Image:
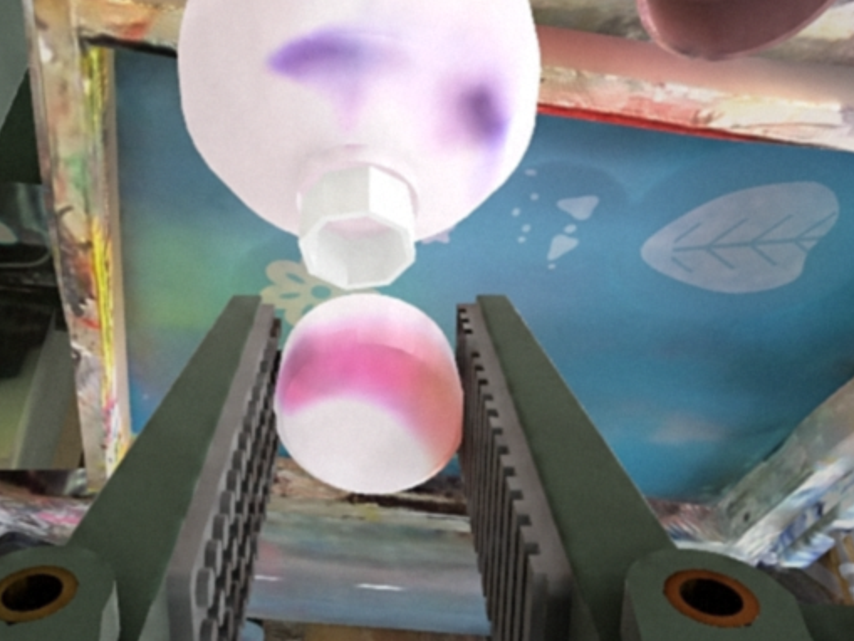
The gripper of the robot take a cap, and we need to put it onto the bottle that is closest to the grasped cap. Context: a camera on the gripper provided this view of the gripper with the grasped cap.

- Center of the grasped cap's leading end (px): [368, 372]
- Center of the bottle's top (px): [356, 252]
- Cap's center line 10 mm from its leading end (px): [368, 401]
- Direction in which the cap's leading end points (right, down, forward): [0.03, -0.33, 0.94]
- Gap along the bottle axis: 34.1 mm
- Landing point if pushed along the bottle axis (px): [370, 219]
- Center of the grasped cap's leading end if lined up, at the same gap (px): [352, 403]
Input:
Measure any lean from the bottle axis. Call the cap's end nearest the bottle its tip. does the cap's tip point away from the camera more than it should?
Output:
yes
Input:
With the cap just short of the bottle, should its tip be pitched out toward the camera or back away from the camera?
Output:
Out toward the camera
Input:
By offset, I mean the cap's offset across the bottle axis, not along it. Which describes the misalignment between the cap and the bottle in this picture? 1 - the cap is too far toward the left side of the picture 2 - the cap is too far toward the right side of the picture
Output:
2
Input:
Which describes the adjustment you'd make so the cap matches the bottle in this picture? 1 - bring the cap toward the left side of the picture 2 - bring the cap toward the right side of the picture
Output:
1
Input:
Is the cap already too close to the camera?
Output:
Yes
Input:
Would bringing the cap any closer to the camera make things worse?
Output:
Yes
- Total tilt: 30°
